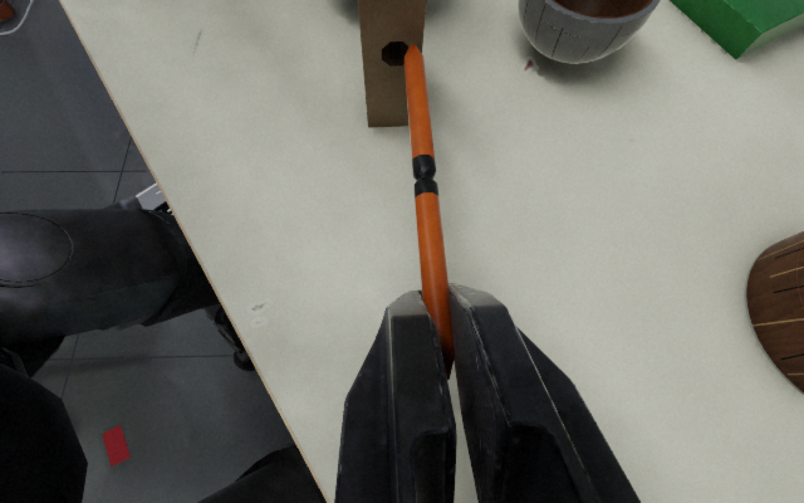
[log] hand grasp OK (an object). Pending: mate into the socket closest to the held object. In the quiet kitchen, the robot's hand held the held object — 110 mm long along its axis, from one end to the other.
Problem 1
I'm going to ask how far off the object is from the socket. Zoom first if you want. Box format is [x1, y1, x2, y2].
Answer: [320, 0, 480, 160]
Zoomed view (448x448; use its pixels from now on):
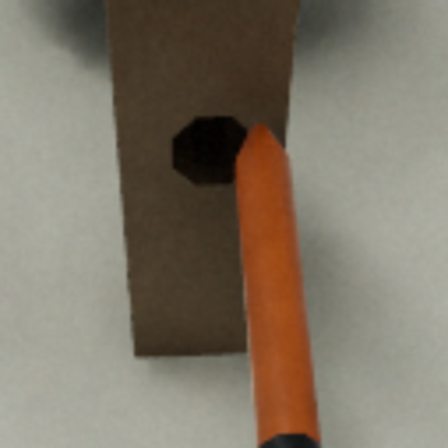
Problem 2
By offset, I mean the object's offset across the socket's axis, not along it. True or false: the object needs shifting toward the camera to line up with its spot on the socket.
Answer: False
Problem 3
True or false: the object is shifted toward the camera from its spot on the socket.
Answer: True
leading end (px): [259, 133]
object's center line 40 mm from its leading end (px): [283, 389]
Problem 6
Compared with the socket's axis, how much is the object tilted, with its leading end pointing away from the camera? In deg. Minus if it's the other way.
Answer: 4.0
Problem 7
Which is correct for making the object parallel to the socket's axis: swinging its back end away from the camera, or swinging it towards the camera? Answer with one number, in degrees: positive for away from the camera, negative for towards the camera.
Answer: 4.0
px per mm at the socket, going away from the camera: 6.4
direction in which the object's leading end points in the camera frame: [-0.05, -0.90, 0.43]
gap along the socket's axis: 2.8 mm
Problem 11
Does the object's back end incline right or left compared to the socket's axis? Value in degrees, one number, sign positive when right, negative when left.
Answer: -0.6
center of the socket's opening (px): [213, 152]
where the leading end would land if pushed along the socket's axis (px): [257, 117]
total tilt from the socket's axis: 4.1 degrees
